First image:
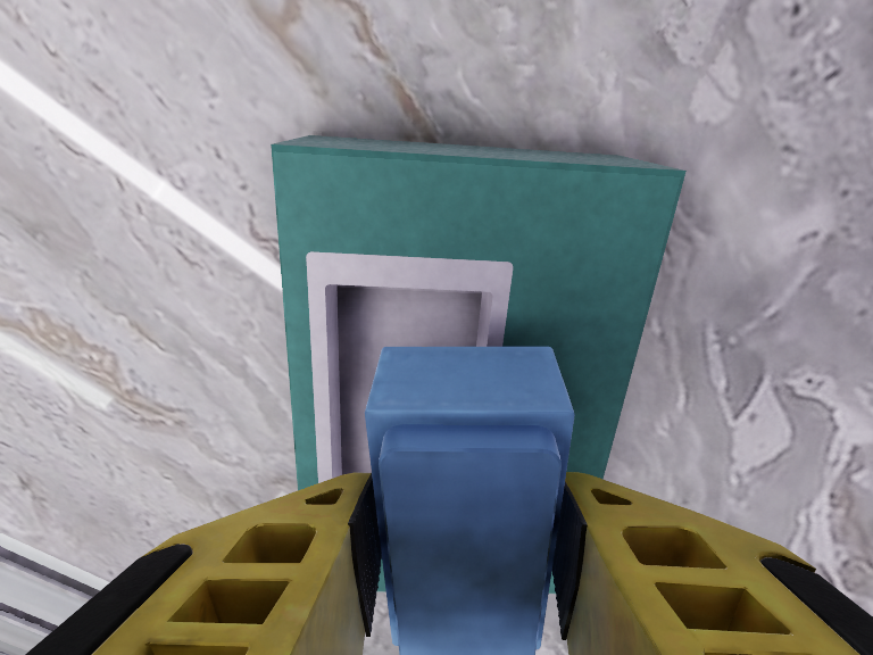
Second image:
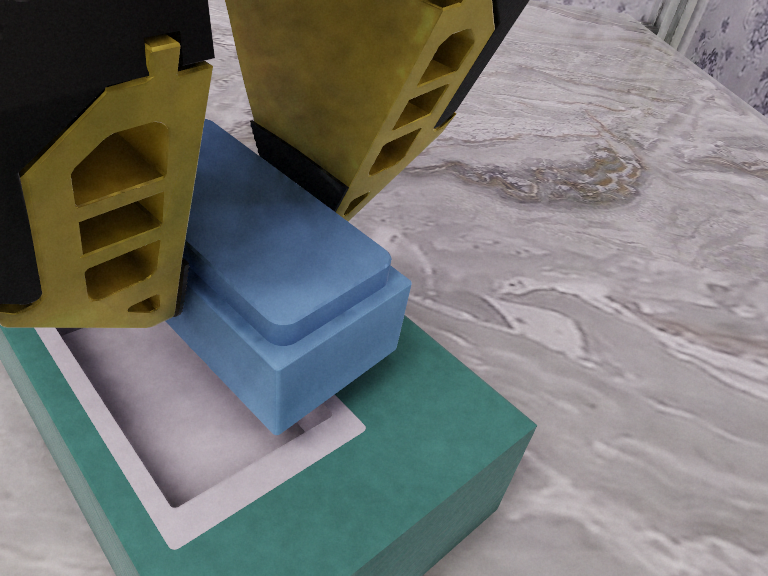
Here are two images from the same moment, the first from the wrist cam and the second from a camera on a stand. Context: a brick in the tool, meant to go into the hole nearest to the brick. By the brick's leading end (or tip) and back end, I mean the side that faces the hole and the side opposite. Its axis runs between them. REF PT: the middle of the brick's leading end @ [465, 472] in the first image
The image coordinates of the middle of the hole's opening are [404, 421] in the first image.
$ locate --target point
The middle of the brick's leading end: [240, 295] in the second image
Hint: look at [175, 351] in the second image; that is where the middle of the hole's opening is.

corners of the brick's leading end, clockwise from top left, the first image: [381, 346], [553, 346], [528, 567], [401, 565]
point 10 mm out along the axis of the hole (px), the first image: [403, 449]
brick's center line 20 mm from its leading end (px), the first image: [467, 555]
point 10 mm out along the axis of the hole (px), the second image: [171, 317]
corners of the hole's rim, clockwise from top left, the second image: [33, 294], [177, 249], [334, 415], [172, 510]
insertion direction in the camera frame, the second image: [-0.14, 0.77, 0.62]
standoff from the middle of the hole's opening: 12.5 mm
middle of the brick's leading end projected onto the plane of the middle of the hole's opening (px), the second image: [240, 337]
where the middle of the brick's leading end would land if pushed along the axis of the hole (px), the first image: [460, 436]

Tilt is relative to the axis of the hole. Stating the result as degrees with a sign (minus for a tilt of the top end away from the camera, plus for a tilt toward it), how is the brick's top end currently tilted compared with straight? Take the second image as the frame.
+5°

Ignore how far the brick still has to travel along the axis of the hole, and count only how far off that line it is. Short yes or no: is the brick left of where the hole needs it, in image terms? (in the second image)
No

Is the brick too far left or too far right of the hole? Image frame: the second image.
right

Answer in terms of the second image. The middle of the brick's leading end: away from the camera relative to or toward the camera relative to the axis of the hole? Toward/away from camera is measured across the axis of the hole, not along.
away

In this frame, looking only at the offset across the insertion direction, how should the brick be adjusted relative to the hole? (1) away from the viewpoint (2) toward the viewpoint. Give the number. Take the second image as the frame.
2

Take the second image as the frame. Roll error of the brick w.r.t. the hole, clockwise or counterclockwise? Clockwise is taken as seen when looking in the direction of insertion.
counterclockwise

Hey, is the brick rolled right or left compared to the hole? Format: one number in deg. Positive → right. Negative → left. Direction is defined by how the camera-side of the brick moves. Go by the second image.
5

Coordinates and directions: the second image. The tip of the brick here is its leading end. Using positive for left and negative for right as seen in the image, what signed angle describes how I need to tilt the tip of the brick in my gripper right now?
2°
